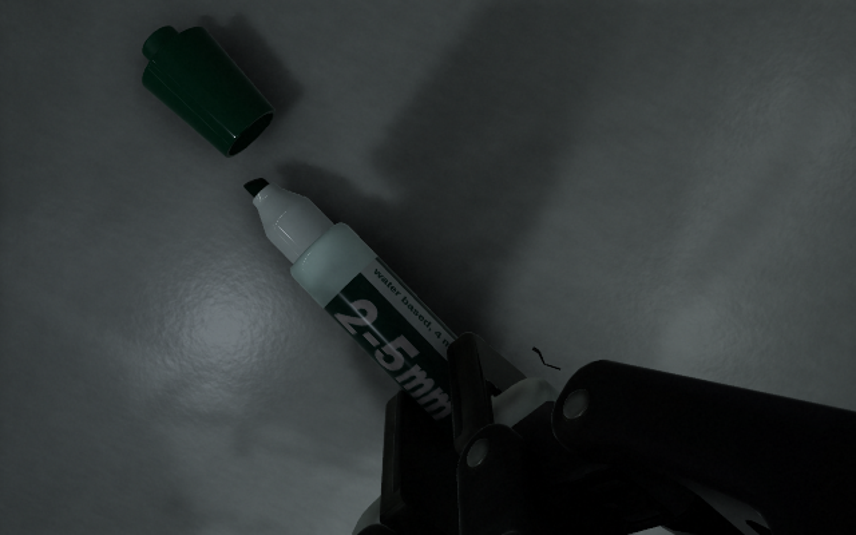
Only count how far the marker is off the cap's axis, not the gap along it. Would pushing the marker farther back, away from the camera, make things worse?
Yes

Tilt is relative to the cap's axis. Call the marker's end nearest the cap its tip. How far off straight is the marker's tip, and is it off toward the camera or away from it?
5.0°, away from the camera

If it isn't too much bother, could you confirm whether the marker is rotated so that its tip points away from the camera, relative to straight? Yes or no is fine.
Yes

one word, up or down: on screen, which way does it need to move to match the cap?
up
